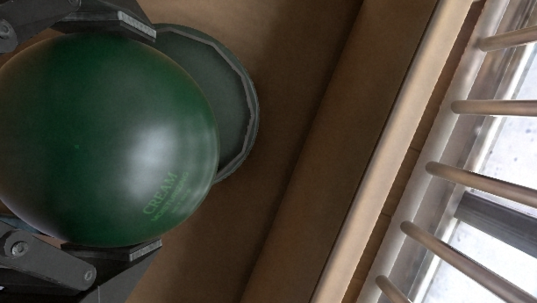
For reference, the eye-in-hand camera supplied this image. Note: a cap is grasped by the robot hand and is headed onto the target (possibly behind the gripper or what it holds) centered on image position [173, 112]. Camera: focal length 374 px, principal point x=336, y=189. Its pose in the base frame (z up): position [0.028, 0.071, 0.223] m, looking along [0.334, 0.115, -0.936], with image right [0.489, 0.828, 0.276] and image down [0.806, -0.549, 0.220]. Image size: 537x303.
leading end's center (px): x=111, y=143
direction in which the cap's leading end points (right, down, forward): [-0.23, -0.14, 0.96]
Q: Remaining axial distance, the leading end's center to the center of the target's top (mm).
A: Hard to tell when looking along the axis: about 16 to 35 mm. A side view would help.
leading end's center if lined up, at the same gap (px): x=163, y=114
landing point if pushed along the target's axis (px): x=129, y=137
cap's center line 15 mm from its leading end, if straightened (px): x=98, y=148
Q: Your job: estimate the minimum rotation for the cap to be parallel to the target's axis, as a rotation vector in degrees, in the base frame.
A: [0, 6, 0]
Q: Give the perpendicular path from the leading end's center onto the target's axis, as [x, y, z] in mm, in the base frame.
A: [0.3, 21.3, 0.0]
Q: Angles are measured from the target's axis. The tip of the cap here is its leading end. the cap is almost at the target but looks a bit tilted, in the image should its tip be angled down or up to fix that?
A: its tip should be angled up.
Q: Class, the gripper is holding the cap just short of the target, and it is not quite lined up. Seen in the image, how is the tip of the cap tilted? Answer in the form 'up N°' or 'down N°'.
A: down 5°
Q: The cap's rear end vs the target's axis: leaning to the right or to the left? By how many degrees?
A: 3° left
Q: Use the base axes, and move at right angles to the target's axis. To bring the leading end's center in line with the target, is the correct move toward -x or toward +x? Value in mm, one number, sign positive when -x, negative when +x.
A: 0
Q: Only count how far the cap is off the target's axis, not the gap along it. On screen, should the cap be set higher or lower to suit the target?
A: higher
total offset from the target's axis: 21 mm
